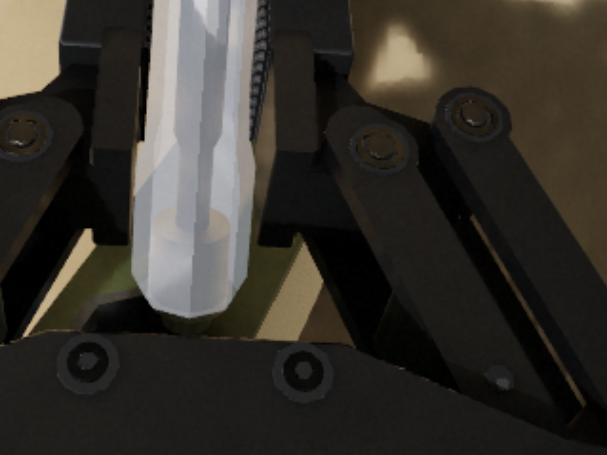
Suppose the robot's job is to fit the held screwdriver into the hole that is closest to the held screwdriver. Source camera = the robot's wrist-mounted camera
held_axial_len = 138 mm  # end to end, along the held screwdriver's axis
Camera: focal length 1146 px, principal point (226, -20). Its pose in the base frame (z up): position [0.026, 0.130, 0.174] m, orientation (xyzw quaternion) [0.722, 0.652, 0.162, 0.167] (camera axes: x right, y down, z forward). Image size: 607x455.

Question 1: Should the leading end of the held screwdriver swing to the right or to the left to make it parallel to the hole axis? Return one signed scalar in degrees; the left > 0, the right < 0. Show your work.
Leading end at (186, 323)
30 mm back along its center line: (199, 101)
If it were straight, that would be at (214, 120)
The difference has a component of 16.0 px to the left
At about 8.84 px/mm, that's 16.0 / 8.84 = 1.8 mm
Its back end leans asin(1.8 / 30) = 3° that way, so its leading end points to the right
Answer: 3
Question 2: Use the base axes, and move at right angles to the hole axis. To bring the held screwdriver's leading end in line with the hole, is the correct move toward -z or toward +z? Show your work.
Move to the right ≈ -5.5 mm, along [0.21, 0.98, 0.06]
Move away from the viewer ≈ -2.5 mm, along [0.01, 0.06, -1.00]
z: -5.5 × 0.06 + -2.5 × -1.0 = 2.2 mm
Answer: +z
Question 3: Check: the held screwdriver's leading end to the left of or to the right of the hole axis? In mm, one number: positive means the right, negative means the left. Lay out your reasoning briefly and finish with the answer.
Leading end at (186, 323), hole at (139, 338)
Gap along the axis ≈ 0.9 mm
Pushed straight in, it lands at (185, 329)
Its miss has a component of 45.0 px to the right
Scale that way ≈ 8.17 px/mm
Offset = 45.0 / 8.17 = 5.5 mm
Answer: 5.5
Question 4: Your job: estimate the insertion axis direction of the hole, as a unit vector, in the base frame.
[0.98, -0.21, 0.00]
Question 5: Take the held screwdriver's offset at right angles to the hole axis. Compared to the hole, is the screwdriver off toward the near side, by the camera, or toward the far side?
Toward the far side, 2.5 mm.
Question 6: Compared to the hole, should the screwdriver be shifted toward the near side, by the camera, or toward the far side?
Toward the near side, 2.5 mm.
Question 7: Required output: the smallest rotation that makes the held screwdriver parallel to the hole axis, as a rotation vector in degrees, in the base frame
[2, 8, -3]
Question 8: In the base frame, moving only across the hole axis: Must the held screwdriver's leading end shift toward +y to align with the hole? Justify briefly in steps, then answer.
Move to the right ≈ -5.5 mm, along [0.21, 0.98, 0.06]
Move away from the viewer ≈ -2.5 mm, along [0.01, 0.06, -1.00]
y: -5.5 × 0.98 + -2.5 × 0.06 = -5.5 mm
Answer: No
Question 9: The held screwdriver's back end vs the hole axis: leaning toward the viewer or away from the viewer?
Away
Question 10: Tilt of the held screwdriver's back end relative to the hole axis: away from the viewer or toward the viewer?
Away
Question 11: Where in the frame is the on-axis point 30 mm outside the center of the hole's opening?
(162, 134)
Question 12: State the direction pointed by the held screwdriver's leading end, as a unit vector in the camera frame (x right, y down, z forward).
[-0.06, 0.94, 0.32]
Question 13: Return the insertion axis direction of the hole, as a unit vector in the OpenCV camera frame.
[-0.12, 0.89, 0.45]
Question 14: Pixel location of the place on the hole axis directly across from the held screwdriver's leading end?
(139, 333)
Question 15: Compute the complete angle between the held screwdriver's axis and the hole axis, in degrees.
8°
